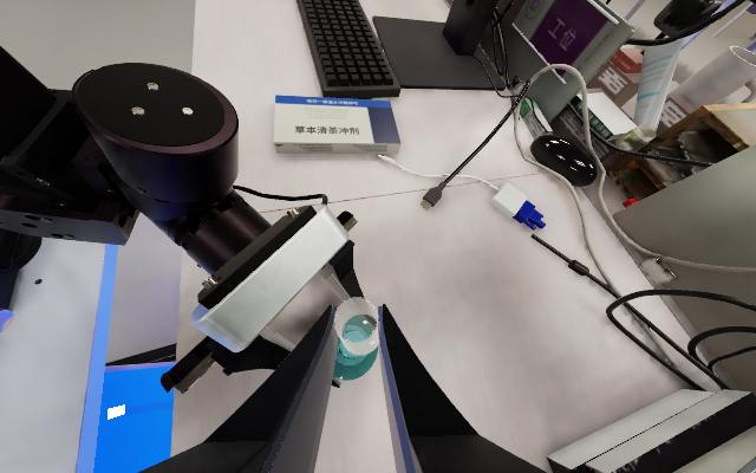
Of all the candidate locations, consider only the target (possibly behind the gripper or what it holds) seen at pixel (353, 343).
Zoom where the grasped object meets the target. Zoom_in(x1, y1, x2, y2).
zoom_in(310, 270, 430, 390)
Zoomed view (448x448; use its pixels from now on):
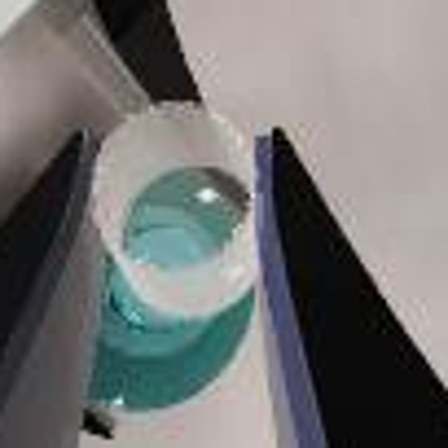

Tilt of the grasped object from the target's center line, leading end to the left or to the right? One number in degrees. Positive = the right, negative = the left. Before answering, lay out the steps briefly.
Leading end at (192, 235)
20 mm back along its center line: (177, 193)
If it were straight, that would be at (209, 224)
The difference has a component of 31.9 px to the left
At about 8.49 px/mm, that's 31.9 / 8.49 = 3.8 mm
Its rear end leans asin(3.8 / 20) = 11° that way, so its leading end points to the right
Final answer: 11

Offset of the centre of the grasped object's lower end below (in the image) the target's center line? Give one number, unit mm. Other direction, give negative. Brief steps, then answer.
Leading end at (192, 235), target at (164, 275)
Gap along the axis ≈ 26.1 mm
Pushed straight on, it lands at (177, 245)
Its miss has a component of 29.8 px toward the top of the picture
Scale that way ≈ 6.73 px/mm
Offset = 29.8 / 6.73 = 4.4 mm
Final answer: -4.4

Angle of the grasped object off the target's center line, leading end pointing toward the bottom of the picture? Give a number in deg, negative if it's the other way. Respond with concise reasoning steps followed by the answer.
Leading end at (192, 235)
20 mm back along its center line: (177, 193)
If it were straight, that would be at (209, 224)
The difference has a component of 31.1 px toward the top of the picture
At about 9.07 px/mm, that's 31.1 / 9.07 = 3.4 mm
Its rear end leans asin(3.4 / 20) = 10° that way, so its leading end points toward the bottom of the picture
Final answer: 10

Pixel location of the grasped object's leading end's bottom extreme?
(189, 318)

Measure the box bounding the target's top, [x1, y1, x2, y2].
[118, 226, 208, 326]

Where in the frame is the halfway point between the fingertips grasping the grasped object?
(183, 162)

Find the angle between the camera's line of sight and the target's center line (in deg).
4

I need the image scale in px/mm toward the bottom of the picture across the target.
6.8

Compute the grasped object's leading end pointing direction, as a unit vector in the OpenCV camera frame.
[0.03, 0.58, 0.81]

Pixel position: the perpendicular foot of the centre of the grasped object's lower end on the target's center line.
(177, 270)

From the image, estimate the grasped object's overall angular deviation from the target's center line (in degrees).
15
